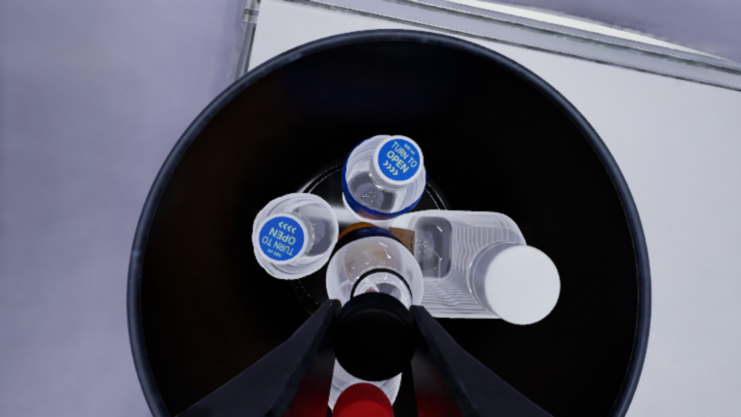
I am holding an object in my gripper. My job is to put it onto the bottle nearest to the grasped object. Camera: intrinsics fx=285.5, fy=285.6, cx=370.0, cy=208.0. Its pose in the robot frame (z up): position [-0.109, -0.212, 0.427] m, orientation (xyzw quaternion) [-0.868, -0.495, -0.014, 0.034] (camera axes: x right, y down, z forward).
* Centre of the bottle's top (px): (383, 307)
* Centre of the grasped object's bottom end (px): (374, 327)
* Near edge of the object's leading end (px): (363, 292)
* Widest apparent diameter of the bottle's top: 56 px
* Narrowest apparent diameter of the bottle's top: 54 px
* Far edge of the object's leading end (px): (384, 360)
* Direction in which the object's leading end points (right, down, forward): [0.02, -0.17, 0.99]
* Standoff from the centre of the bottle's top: 16.4 mm
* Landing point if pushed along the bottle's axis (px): (371, 313)
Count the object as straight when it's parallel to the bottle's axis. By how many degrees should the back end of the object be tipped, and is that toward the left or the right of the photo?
7°, toward the right.
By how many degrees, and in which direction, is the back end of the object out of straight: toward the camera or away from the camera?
11°, away from the camera
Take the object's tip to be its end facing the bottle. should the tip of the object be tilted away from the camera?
yes
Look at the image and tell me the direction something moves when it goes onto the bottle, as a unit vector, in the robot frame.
[0.00, 0.00, -1.00]
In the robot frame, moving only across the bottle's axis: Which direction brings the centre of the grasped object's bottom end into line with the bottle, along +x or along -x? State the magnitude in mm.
+x, 0.3 mm
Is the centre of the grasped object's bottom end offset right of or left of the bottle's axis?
Left
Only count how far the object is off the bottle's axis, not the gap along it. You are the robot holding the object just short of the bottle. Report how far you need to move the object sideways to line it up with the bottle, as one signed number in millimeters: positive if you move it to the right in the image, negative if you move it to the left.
+6.0 mm
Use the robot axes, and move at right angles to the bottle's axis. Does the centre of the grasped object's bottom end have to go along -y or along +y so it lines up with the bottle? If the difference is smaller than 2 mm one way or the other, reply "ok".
+y
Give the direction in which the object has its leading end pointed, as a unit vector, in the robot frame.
[-0.14, 0.17, -0.98]
